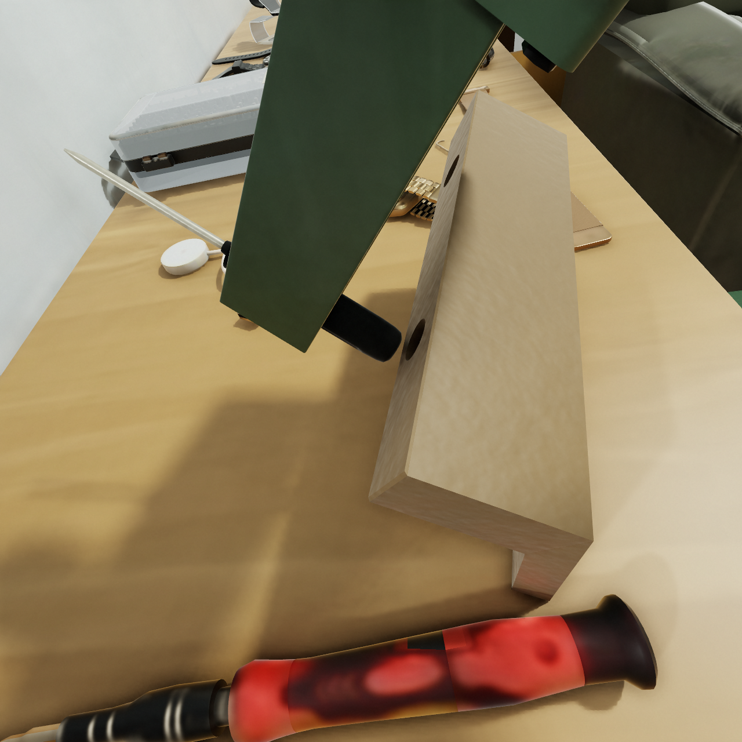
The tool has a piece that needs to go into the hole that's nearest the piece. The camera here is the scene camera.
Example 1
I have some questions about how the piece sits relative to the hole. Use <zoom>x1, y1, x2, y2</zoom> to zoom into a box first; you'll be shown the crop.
<zoom>270, 260, 450, 440</zoom>
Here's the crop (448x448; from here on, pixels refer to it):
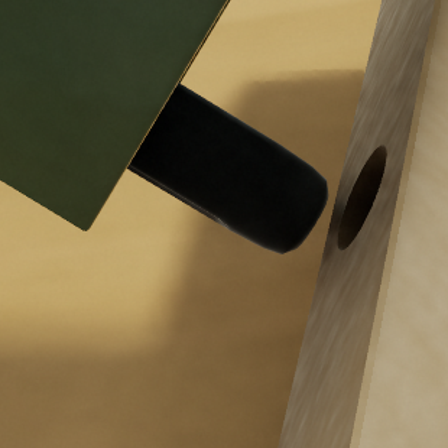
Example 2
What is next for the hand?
Swing the piece's tail end 9.3° down in the image and 2.1° closer to the camera, pivoting on its leading end. Move the piece 4.1 mm up in the image and 8.6 mm closer to the camera. Then push it straight in.
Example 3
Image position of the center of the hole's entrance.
(361,197)
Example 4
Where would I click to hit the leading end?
(311,221)
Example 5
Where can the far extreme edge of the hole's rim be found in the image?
(350,194)
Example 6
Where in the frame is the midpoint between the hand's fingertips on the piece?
(38,90)
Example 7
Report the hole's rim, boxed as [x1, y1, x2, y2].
[337, 145, 386, 250]
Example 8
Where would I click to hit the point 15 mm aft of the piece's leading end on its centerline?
(189,147)
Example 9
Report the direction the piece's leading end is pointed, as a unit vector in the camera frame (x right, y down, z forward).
[0.85, 0.51, 0.13]
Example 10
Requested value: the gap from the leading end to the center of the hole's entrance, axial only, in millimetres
2.1 mm
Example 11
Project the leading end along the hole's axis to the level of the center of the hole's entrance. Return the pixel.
(329,228)
